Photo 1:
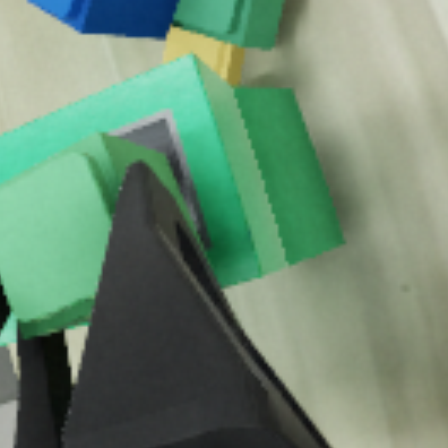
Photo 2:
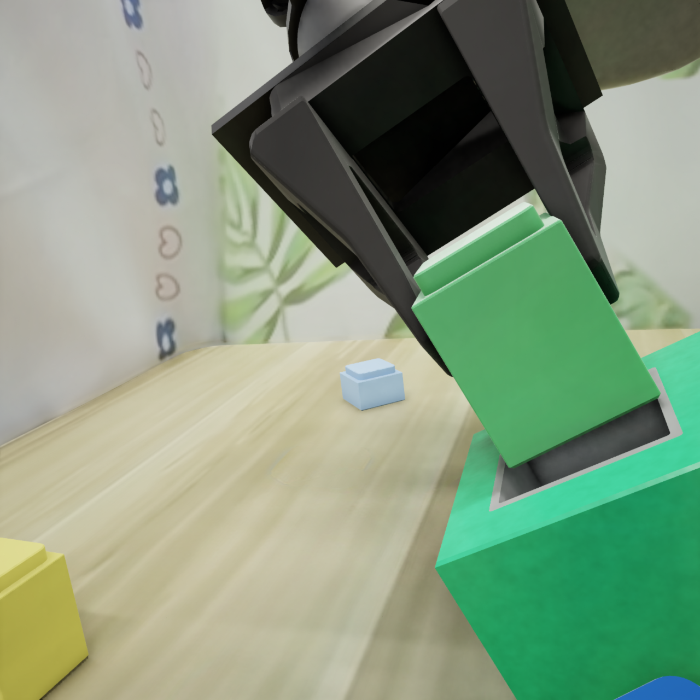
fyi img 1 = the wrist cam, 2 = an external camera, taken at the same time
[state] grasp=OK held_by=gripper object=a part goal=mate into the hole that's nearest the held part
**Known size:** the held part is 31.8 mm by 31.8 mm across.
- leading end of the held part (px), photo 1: [133, 237]
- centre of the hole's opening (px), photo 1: [125, 199]
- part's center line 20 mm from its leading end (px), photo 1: [99, 238]
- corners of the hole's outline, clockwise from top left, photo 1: [55, 160], [165, 116], [203, 243], [87, 278]
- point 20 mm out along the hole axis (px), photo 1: [91, 195]
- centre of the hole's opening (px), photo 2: [577, 434]
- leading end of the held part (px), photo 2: [574, 409]
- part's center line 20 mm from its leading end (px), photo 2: [527, 330]
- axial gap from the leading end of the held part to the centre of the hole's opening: 1.5 mm
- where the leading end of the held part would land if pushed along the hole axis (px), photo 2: [577, 415]
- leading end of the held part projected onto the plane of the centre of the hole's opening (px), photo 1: [135, 237]
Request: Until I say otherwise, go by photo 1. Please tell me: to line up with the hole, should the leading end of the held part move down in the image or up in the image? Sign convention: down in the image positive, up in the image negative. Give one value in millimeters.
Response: -9.5
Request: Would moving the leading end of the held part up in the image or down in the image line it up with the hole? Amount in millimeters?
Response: up, 9.5 mm
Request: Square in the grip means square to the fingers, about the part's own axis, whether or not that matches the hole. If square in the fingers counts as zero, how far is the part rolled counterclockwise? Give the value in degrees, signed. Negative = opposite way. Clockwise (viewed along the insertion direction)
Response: 0
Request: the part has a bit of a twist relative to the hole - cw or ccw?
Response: ccw
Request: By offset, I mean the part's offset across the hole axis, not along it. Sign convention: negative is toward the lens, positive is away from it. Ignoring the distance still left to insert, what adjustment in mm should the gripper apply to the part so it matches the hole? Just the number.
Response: 3.2
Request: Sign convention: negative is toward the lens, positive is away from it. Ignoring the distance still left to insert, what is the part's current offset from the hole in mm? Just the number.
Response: -3.2
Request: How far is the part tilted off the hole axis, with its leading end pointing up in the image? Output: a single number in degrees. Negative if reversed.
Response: 0
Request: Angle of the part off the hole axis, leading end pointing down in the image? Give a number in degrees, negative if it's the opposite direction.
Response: 0
